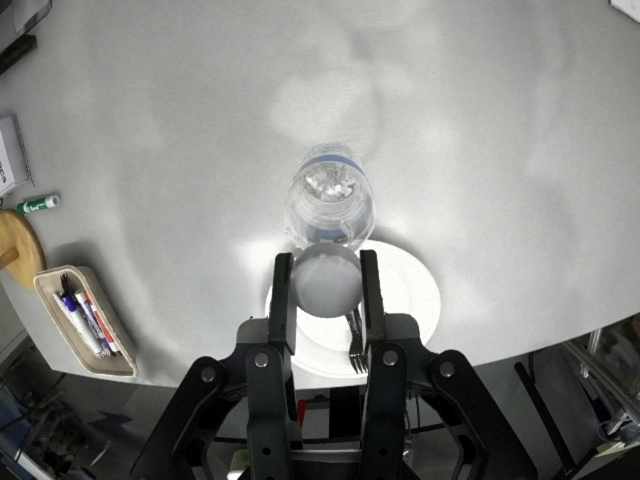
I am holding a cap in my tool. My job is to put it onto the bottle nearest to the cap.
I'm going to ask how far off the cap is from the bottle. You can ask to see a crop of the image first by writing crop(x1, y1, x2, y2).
crop(260, 200, 380, 320)
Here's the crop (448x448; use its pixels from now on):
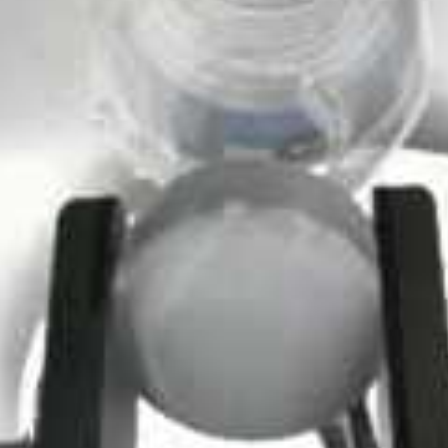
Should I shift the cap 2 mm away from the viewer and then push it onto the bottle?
Yes. It's already straight, so go ahead.
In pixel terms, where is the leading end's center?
(252, 274)
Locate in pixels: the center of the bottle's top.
(256, 165)
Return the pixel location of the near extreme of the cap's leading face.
(256, 152)
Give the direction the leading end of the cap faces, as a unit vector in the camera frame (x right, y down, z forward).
[0.05, -0.42, 0.91]
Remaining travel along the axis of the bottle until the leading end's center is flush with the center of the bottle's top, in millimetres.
32 mm
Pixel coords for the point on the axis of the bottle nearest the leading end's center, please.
(252, 286)
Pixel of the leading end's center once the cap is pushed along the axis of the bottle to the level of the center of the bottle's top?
(256, 155)
